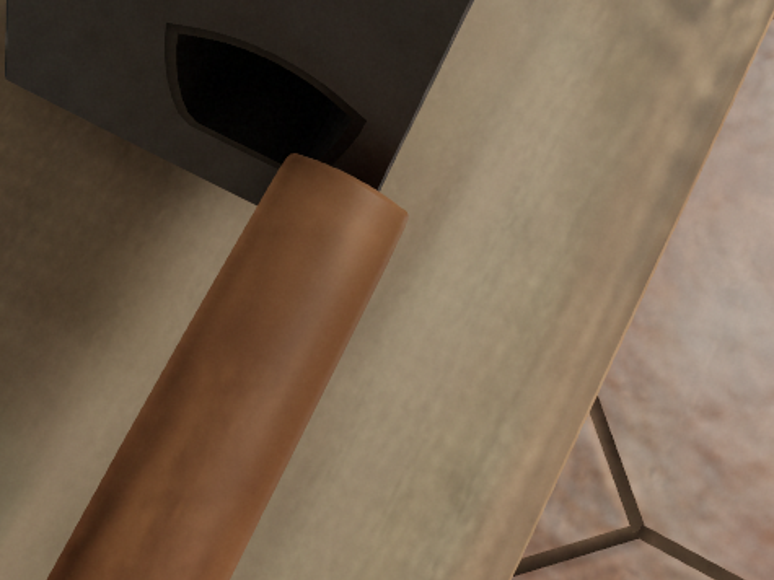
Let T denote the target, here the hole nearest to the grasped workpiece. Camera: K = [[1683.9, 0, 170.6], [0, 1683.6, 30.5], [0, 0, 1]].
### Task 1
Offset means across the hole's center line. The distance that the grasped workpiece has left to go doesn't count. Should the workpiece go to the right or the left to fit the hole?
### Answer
It should go to the left.

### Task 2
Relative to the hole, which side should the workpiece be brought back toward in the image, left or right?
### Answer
Left

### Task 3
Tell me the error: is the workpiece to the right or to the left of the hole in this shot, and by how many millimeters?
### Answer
To the right, 11 millimeters

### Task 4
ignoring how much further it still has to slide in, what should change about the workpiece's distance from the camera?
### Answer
make it closer

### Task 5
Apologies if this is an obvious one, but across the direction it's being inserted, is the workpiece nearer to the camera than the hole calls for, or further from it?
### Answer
further

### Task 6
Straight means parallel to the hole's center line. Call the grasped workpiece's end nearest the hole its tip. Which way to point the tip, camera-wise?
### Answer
Away from the camera.

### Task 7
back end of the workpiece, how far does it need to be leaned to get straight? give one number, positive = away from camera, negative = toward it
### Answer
-11.3°

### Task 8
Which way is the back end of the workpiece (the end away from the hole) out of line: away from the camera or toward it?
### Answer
Away from the camera
